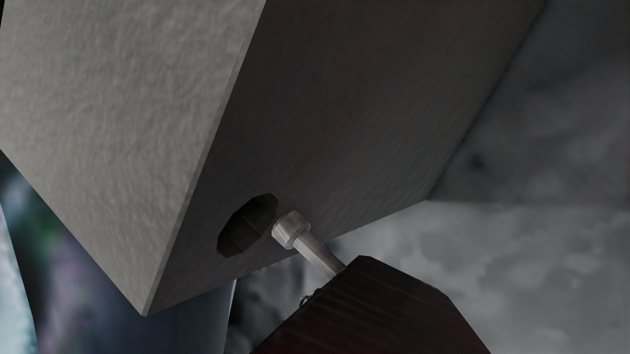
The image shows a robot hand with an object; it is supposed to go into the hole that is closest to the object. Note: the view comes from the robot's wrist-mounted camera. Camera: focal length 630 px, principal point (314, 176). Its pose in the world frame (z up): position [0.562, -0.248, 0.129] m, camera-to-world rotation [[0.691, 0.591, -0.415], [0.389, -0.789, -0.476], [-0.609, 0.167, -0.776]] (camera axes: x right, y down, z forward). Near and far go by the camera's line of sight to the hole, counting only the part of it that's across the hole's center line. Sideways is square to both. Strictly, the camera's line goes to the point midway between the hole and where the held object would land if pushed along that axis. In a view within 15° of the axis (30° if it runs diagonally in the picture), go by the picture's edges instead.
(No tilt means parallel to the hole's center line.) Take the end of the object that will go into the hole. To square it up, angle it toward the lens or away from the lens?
Away from the lens
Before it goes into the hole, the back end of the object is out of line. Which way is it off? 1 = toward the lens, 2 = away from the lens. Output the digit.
2
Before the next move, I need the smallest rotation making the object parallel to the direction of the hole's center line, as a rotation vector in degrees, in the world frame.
[0, -7, 5]
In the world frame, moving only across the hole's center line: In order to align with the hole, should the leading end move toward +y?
no
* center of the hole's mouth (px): (248, 225)
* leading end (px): (282, 221)
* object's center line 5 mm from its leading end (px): (312, 249)
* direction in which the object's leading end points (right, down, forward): [-0.72, -0.63, 0.28]
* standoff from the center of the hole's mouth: 2.9 mm
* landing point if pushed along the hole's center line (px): (265, 206)
